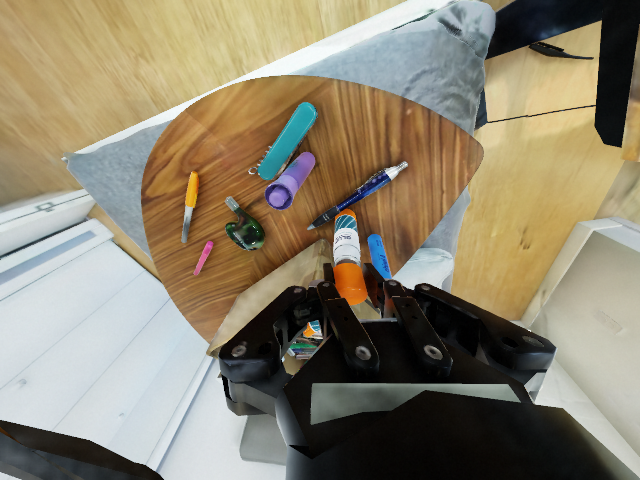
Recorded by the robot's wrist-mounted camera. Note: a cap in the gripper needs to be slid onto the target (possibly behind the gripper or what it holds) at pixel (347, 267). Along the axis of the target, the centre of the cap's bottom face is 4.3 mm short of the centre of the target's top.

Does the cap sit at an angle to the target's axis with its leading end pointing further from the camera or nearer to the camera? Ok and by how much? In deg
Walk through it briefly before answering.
Leading end at x=346, y=272
20 mm back along its center line: x=349, y=292
If it were straight, that would be at x=346, y=289
The difference has a component of 2.8 px further from the camera
At about 0.83 px/mm, that's 2.8 / 0.83 = 3.4 mm
Its tail end leans asin(3.4 / 20) = 10° that way, so its leading end points nearer to the camera
=> Nearer, 10°

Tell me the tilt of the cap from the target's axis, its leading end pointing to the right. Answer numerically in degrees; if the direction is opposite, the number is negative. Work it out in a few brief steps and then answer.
Leading end at x=346, y=272
20 mm back along its center line: x=349, y=292
If it were straight, that would be at x=346, y=289
The difference has a component of 2.9 px to the right
At about 1.24 px/mm, that's 2.9 / 1.24 = 2.3 mm
Its tail end leans asin(2.3 / 20) = 7° that way, so its leading end points to the left
=> -7

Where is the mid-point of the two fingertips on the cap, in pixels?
x=346, y=273

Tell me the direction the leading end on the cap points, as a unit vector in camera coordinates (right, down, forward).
[-0.03, -0.68, 0.73]

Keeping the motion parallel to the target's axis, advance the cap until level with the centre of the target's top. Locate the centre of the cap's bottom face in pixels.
x=346, y=269
